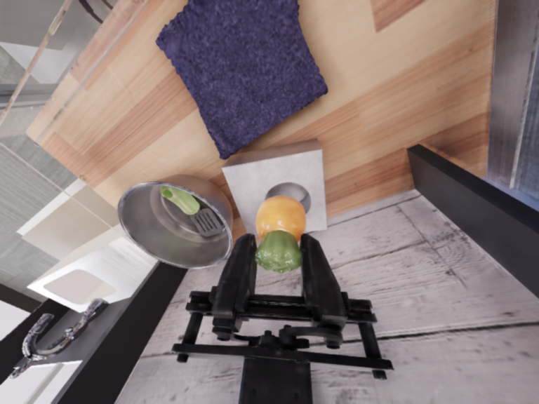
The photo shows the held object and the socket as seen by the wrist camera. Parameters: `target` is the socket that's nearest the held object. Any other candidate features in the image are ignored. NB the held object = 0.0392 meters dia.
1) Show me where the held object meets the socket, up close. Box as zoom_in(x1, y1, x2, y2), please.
zoom_in(180, 130, 360, 310)
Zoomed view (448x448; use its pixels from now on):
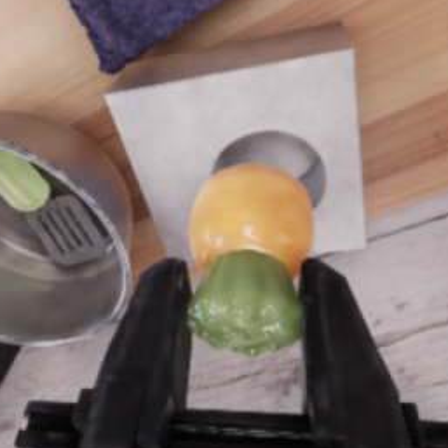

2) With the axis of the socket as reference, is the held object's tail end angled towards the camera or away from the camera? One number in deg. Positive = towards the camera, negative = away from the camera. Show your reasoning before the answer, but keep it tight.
If it were straight, the held object would be seen about 37° from end-on
It's seen about 47° from end-on
Its tail end leans 47 - 37 = 10° away from the camera, so its leading end points towards the camera
So: -10

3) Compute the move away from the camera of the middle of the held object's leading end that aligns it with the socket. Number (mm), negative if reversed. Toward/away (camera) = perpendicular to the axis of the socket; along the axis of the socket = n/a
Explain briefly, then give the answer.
Leading end at x=253, y=201, socket at x=267, y=182
Gap along the axis ≈ 20.4 mm
Pushed straight in, it lands at x=255, y=168
Its miss has a component of 13.6 px towards the camera
Scale that way ≈ 2.23 px/mm
Offset = 13.6 / 2.23 = 6.1 mm
So: 6.1

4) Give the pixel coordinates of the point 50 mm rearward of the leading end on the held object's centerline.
x=245, y=345

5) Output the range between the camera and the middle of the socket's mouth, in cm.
16.7 cm

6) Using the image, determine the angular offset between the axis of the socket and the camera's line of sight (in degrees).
34 degrees

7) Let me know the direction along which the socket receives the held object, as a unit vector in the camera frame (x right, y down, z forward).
[0.10, -0.56, 0.82]

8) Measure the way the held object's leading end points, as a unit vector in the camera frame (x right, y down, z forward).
[0.09, -0.69, 0.72]

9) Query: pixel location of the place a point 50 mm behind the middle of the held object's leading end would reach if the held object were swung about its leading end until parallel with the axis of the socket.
x=244, y=326
